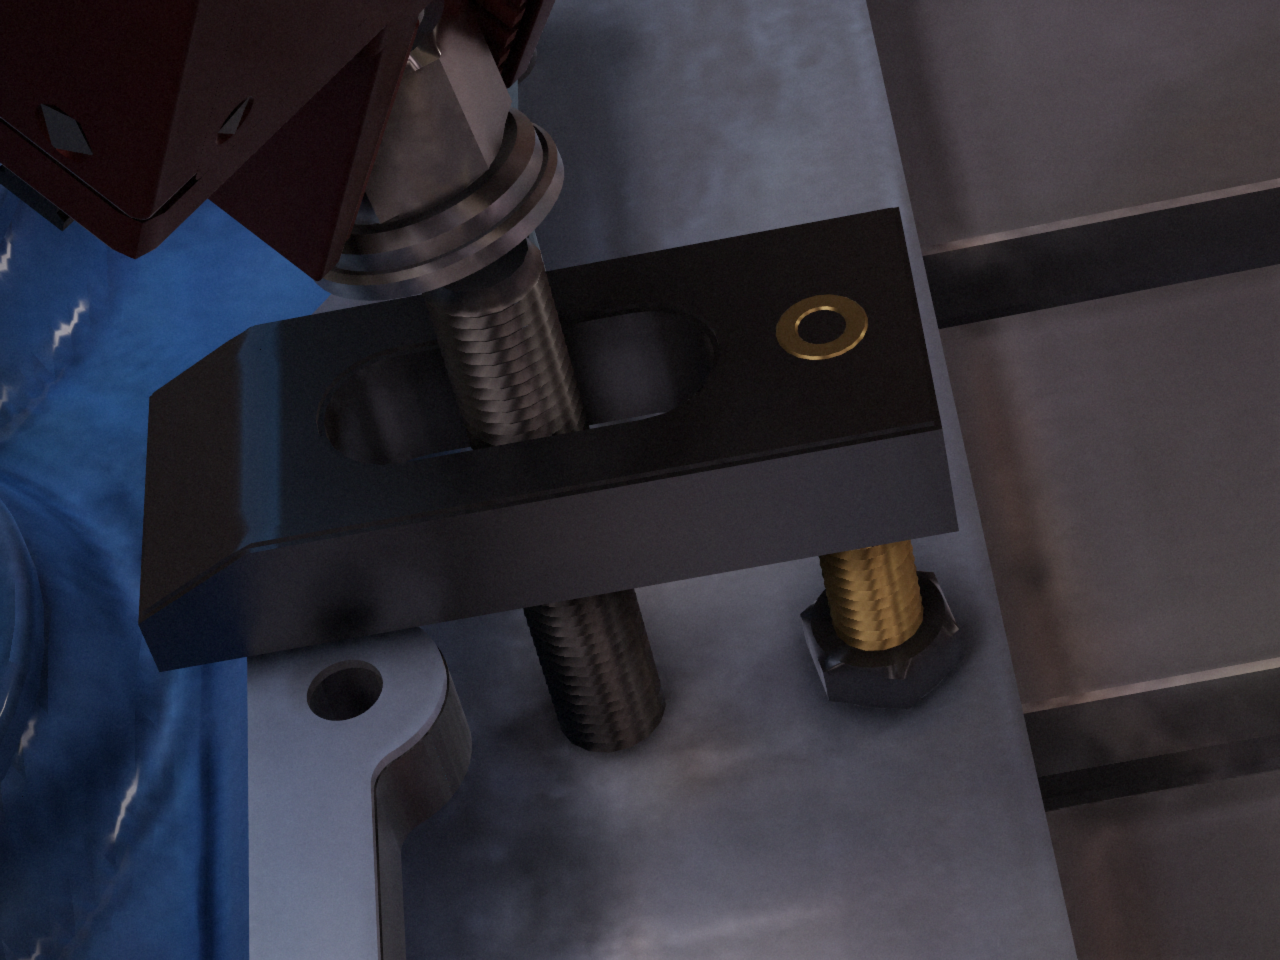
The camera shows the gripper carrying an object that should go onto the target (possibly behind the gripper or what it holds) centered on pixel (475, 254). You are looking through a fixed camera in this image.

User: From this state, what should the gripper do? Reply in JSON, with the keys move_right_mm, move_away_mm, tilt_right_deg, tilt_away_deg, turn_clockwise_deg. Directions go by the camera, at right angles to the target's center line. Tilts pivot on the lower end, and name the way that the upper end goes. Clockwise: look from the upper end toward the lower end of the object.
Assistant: {"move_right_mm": 3.2, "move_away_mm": 1.1, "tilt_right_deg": 7, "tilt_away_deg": -10, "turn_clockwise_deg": 0}
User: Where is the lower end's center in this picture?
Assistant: (434, 213)
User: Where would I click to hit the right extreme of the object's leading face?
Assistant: (562, 159)
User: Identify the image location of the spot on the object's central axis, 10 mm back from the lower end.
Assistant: (401, 143)
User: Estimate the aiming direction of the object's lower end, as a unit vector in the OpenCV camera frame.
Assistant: [0.33, 0.75, 0.58]
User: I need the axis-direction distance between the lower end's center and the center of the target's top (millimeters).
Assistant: 9
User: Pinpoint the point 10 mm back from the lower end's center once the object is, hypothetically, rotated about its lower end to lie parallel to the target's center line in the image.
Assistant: (414, 148)
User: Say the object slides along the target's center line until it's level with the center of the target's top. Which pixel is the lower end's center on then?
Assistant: (451, 268)
